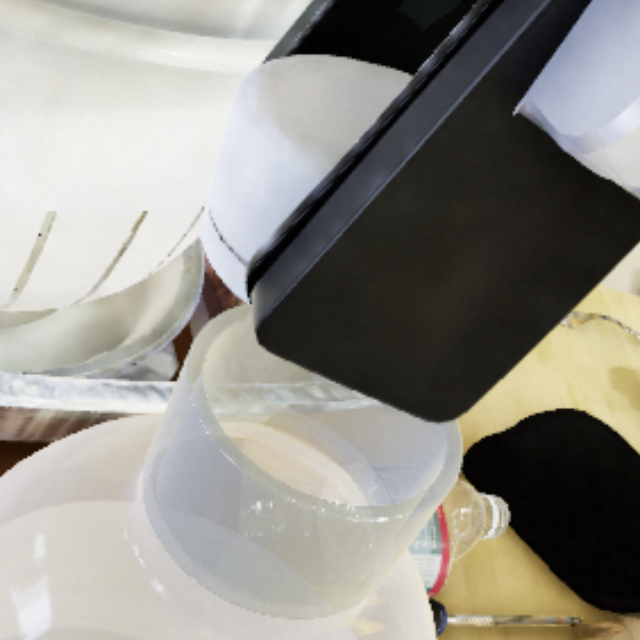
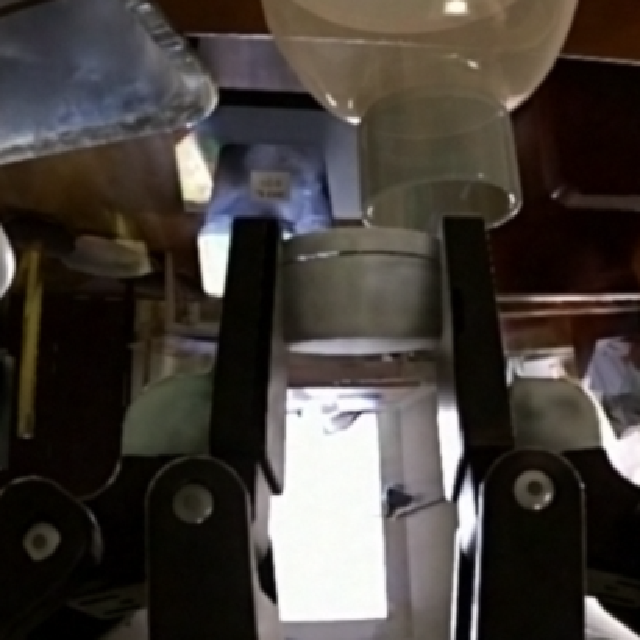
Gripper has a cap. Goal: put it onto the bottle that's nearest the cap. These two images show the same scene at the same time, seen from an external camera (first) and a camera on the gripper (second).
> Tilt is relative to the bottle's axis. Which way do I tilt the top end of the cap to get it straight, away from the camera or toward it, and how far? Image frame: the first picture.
Away from the camera, 2 degrees
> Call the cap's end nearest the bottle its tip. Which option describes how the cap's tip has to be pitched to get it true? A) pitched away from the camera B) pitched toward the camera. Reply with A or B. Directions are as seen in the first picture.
B
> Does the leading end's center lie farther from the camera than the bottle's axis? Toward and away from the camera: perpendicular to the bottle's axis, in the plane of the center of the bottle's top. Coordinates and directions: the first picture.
yes
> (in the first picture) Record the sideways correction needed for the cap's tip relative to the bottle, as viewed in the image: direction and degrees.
Left, 6°
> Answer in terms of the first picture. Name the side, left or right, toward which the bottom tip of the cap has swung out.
right
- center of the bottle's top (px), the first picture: (331, 400)
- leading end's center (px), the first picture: (335, 256)
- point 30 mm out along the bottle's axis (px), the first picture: (484, 113)
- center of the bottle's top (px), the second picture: (441, 211)
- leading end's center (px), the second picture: (358, 248)
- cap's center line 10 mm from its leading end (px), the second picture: (360, 312)
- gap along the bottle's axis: 5.9 mm
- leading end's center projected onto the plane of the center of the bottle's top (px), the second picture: (357, 213)
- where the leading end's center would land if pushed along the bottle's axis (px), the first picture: (313, 301)
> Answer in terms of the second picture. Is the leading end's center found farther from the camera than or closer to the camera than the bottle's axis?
closer
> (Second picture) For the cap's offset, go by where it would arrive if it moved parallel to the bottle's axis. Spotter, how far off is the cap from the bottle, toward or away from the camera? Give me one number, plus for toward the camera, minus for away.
+1.1 mm
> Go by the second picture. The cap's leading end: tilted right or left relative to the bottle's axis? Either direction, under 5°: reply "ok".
ok
